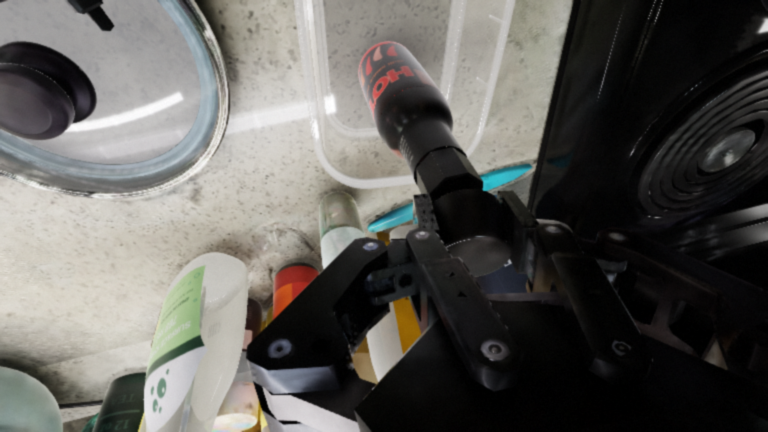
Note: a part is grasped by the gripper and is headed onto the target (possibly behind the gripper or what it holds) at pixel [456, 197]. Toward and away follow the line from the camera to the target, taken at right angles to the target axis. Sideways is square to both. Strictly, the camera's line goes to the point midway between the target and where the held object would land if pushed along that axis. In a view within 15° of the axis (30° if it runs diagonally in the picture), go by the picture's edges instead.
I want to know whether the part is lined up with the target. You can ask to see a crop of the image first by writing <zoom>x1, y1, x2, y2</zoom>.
<zoom>380, 120, 540, 280</zoom>
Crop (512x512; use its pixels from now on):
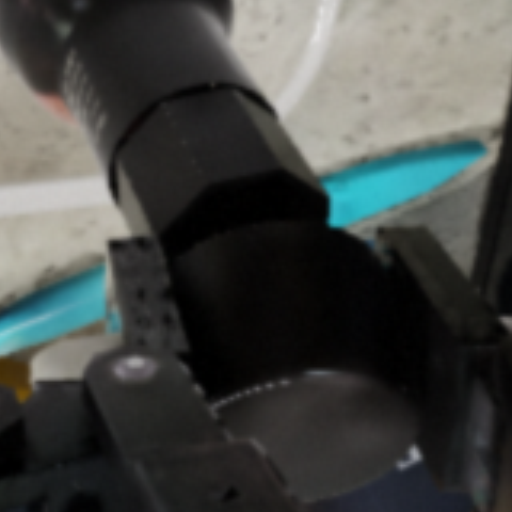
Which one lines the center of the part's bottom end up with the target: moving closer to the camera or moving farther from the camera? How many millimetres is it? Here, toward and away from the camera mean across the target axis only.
closer, 2.0 mm
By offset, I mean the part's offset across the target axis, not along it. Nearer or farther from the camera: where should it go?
nearer
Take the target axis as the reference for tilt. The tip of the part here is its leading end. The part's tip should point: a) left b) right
a
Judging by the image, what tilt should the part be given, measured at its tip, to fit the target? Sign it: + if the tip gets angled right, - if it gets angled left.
-13°
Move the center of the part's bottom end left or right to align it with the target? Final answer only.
right
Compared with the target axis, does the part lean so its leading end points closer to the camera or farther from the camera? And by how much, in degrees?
closer, 1°
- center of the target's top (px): (243, 246)
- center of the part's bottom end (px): (263, 299)
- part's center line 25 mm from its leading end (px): (293, 443)
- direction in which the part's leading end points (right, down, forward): [-0.02, -0.77, 0.64]
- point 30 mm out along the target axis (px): (322, 389)
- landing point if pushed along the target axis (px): (241, 258)
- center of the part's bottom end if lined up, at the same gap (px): (266, 288)
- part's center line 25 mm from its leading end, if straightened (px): (333, 425)
